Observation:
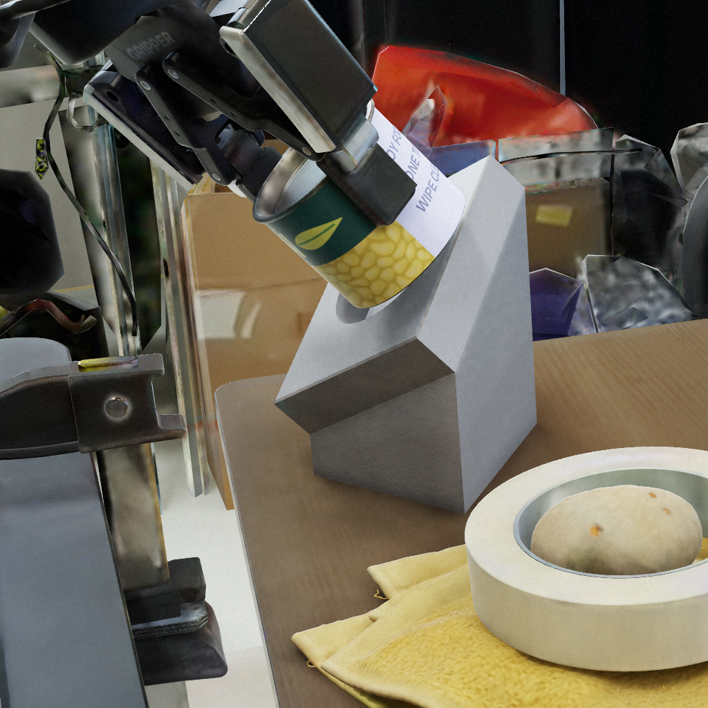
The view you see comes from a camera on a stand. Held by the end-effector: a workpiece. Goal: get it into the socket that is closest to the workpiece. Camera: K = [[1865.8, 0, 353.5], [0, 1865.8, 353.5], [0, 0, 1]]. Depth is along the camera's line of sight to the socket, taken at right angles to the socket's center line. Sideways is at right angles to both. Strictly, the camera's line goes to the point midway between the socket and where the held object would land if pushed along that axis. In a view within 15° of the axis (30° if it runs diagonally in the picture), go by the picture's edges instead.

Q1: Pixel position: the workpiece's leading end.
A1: [407, 249]

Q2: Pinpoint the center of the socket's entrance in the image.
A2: [389, 264]

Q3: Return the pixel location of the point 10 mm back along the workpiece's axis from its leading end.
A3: [390, 233]

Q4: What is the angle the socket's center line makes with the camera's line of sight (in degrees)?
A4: 68.6°

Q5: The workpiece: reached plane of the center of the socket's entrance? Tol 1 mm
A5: no

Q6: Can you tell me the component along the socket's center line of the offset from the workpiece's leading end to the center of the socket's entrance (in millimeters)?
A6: 13.0 mm

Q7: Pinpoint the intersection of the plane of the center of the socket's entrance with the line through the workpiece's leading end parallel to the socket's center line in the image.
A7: [429, 269]

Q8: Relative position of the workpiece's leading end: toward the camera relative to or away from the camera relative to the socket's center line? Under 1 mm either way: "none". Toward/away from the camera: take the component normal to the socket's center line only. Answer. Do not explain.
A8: toward

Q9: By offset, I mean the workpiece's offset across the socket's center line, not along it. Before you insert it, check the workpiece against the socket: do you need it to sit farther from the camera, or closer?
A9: Farther

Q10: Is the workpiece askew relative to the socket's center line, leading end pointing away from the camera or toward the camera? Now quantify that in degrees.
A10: toward, 1.0°
